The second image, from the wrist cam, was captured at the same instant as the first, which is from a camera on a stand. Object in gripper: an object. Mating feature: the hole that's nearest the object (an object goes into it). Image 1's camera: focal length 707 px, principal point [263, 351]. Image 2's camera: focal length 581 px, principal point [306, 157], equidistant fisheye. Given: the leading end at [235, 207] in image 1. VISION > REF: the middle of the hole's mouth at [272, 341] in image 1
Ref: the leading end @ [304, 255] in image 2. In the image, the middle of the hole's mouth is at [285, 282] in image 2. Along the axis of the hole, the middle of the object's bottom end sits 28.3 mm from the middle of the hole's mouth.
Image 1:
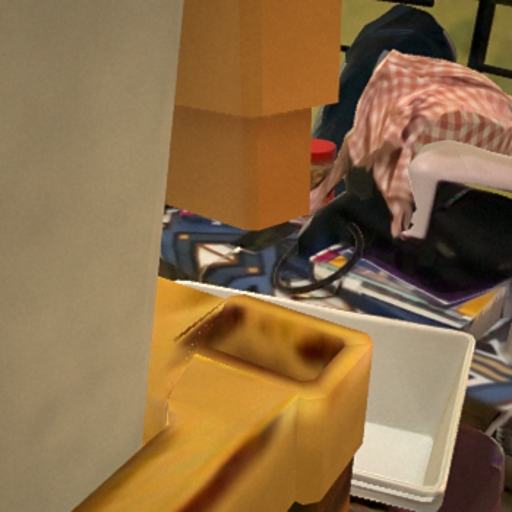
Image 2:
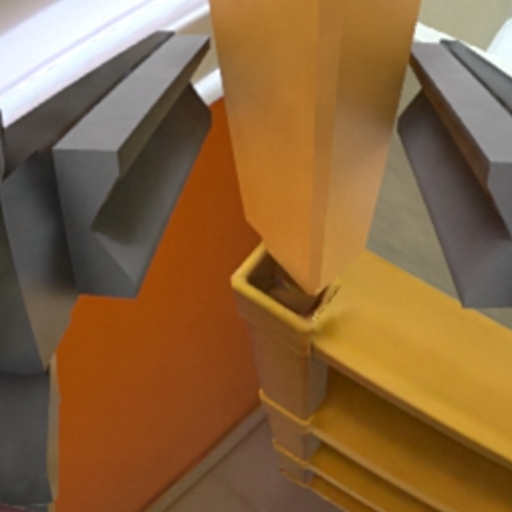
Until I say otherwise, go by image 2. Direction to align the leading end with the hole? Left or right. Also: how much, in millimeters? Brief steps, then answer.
Leading end at [304, 255], hole at [285, 282]
Gap along the axis ≈ 28.3 mm
Pushed straight in, it lands at [303, 292]
Its miss has a component of 18.2 px right
Scale that way ≈ 2.68 px/mm
Offset = 18.2 / 2.68 = 6.8 mm
Answer: 6.8 mm left

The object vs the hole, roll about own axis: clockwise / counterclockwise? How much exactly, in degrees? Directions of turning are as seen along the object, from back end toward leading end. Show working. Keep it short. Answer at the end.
Across its leading end, its midline runs from [285, 270] to [322, 240]
Matched to the hole, that would run from [289, 273] to [317, 237]
So it's rolled about 14° clockwise
Answer: 14° clockwise

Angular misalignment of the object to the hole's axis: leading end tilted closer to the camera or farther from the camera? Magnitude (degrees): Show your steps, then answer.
If it were straight, the object would be seen about 30° from end-on
It's seen about 23° from end-on
Its back end leans 30 - 23 = 7° closer to the camera, so its leading end points farther from the camera
Answer: 7° farther

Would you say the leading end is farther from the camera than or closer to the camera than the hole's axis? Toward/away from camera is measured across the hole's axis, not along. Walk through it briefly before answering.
Image 2: leading end at [304, 255], hole at [285, 282]
Image 1: leading end at [235, 207], hole at [272, 341]
Let g be the gap along the axis, d the offset away from image 2's camera, and s the offset to the right in image 2
s ≈ 6.8 mm
In image 2 it looks 8.7 mm out along the axis: 0.45 g + 0.89 d - 0.03 s = 8.7
In image 1 it looks 25.4 mm out along the axis: 0.82 g - 0.56 d - 0.06 s = 25.4
Solving: g = 28.5 mm, d = -4.4 mm
Answer: Closer

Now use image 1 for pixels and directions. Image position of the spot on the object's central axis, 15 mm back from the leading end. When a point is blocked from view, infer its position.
[233, 125]

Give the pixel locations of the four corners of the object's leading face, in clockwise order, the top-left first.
[160, 202], [222, 186], [315, 212], [252, 232]

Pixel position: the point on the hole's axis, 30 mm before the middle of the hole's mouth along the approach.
[273, 206]

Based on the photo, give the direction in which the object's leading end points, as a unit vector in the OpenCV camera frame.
[0.01, 0.88, 0.47]

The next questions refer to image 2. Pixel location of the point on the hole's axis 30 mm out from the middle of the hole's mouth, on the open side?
[283, 241]

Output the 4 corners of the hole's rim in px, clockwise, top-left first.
[270, 248], [328, 284], [302, 319], [242, 280]

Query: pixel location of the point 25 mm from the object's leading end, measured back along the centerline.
[304, 222]

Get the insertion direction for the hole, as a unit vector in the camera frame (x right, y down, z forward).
[0.00, 0.63, 0.77]

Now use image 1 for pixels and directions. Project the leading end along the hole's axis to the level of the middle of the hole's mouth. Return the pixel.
[239, 331]

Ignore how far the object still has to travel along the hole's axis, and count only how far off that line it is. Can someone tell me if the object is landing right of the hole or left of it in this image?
It's landing left of it.

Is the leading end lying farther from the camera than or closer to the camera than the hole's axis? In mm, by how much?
3.9 mm farther

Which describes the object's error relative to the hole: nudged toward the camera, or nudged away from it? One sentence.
It's nudged away from the camera.

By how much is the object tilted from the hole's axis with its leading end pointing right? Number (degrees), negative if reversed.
0
